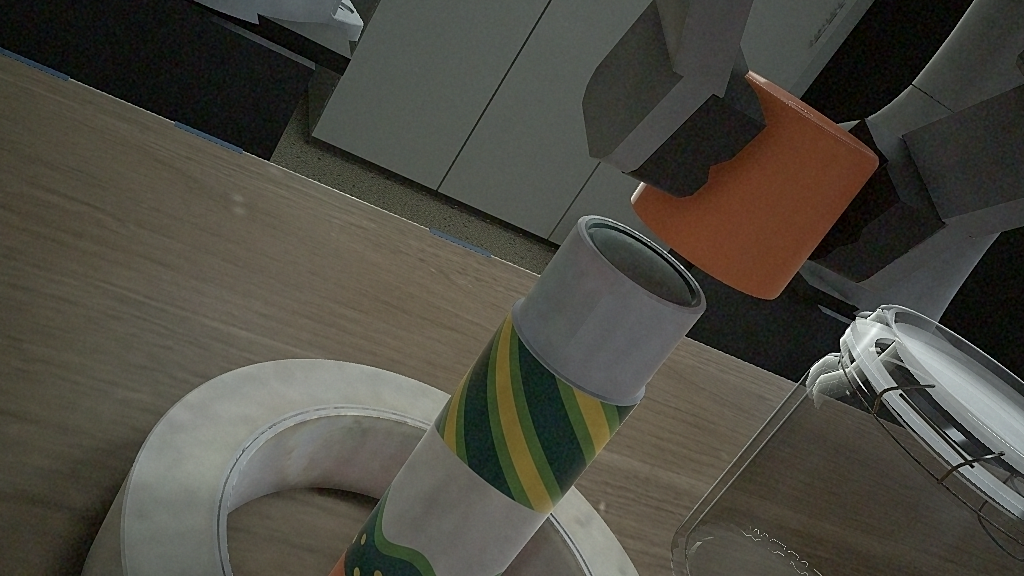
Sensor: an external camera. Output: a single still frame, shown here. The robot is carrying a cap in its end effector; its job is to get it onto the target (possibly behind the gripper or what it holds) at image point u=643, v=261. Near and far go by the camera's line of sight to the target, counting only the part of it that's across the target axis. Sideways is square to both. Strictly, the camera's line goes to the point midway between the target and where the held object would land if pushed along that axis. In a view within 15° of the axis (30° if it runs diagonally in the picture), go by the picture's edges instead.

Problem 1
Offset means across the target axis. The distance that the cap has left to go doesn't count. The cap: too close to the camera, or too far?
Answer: Too close
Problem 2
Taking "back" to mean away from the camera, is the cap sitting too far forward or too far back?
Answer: too far forward
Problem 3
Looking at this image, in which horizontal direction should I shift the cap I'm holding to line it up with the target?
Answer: To the left.
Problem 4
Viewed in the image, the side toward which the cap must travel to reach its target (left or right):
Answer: Left
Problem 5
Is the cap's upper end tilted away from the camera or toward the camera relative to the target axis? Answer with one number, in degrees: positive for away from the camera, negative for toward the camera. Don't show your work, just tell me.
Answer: +1
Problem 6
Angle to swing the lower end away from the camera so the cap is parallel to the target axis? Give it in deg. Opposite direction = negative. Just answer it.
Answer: +1
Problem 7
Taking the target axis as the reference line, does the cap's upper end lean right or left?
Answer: left
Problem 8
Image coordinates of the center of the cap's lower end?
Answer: (704, 245)
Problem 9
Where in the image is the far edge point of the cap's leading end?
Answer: (713, 229)
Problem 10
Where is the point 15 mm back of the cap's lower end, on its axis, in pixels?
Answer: (763, 162)
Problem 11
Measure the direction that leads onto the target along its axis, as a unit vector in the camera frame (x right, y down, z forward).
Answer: [-0.51, 0.76, 0.40]
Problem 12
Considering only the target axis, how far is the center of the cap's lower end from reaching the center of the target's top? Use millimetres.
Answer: 8 mm
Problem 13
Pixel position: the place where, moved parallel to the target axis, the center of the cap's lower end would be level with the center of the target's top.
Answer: (672, 285)
